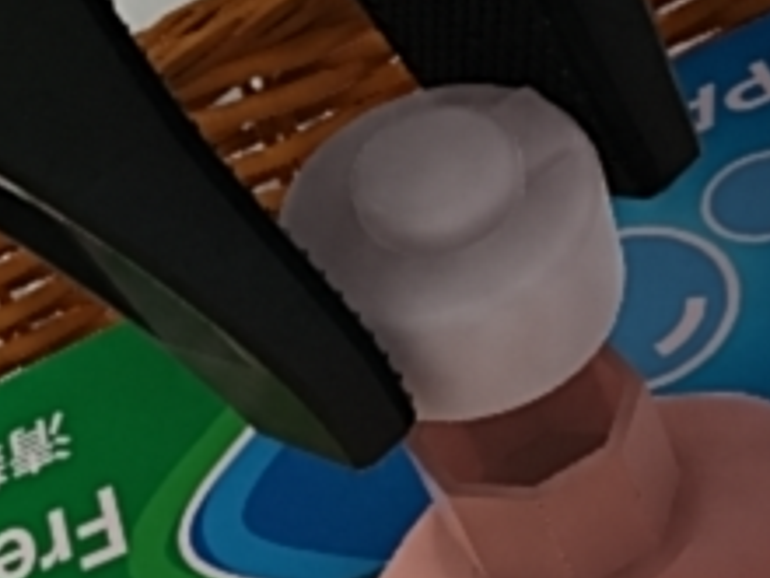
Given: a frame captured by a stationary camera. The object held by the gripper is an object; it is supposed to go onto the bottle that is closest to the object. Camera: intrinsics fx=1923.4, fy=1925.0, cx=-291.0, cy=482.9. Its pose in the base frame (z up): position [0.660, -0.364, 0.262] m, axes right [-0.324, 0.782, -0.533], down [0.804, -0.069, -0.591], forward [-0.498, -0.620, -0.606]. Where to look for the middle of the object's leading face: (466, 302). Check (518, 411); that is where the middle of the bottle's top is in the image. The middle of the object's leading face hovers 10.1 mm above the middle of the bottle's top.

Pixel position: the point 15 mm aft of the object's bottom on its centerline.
(428, 195)
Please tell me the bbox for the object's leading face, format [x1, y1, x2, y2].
[316, 185, 626, 427]
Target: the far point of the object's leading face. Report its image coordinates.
(421, 200)
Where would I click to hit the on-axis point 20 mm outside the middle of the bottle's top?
(450, 261)
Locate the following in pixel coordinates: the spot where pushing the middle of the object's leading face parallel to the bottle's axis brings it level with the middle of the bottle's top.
(499, 375)
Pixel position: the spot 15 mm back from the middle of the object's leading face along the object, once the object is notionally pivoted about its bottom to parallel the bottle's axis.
(412, 184)
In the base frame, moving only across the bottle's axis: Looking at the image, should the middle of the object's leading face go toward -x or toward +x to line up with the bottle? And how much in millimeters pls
+x, 4.3 mm
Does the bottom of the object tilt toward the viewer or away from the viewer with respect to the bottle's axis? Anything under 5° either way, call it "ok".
Away
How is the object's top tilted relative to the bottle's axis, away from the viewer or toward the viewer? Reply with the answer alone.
Toward
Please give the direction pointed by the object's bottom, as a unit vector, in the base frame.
[-0.10, -0.10, -0.99]
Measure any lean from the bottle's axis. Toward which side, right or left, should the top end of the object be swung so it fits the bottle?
left
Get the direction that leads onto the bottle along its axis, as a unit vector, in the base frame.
[0.00, 0.00, -1.00]
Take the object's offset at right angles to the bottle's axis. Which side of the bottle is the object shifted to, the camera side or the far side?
The far side, 4.9 mm.
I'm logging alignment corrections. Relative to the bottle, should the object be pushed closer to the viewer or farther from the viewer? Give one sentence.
It should be pushed closer to the viewer.
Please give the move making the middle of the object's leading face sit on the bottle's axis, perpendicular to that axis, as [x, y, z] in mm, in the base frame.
[4.3, 2.2, 0.0]
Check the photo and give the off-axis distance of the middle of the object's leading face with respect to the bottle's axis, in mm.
4.9 mm
